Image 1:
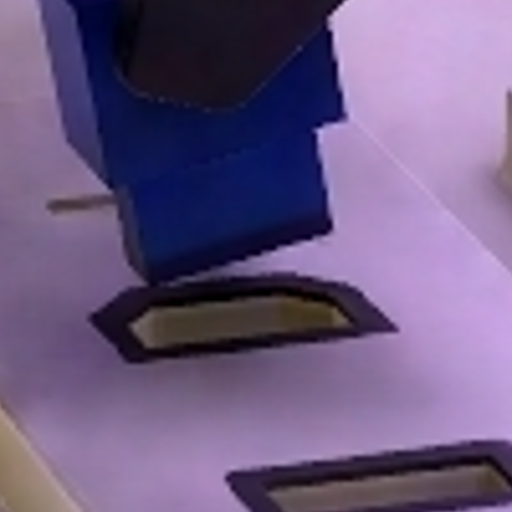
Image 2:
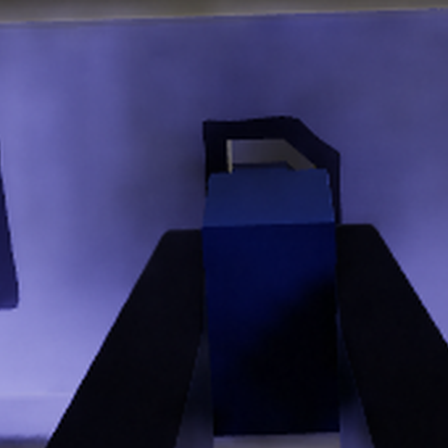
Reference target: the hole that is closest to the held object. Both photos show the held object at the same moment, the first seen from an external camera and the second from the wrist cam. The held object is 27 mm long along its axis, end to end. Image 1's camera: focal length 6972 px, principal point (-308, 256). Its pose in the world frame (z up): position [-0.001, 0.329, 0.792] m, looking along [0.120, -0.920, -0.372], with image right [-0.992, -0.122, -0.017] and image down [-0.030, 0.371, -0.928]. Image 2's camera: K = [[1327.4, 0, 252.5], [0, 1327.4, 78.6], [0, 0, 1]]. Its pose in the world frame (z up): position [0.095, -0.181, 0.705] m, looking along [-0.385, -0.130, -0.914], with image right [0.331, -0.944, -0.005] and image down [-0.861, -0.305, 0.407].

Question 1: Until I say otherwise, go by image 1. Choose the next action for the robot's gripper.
Tilt the held object's rear end 10.3° to the right and 3.4° further from the camera, pivoting on its leading end. Then push it straight in.
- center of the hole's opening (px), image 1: (234, 314)
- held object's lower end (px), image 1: (226, 243)
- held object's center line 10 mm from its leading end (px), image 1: (206, 134)
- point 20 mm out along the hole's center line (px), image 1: (237, 88)
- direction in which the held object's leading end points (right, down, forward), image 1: [0.20, 0.89, 0.41]
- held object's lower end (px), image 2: (271, 232)
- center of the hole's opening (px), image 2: (273, 210)
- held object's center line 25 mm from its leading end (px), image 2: (272, 324)
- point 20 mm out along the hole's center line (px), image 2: (274, 307)
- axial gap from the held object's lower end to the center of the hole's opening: 6 mm
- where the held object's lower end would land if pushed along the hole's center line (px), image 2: (271, 203)
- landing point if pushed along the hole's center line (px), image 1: (225, 316)
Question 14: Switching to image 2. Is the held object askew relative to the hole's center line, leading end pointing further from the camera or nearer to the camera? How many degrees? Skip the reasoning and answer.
further, 10.8°
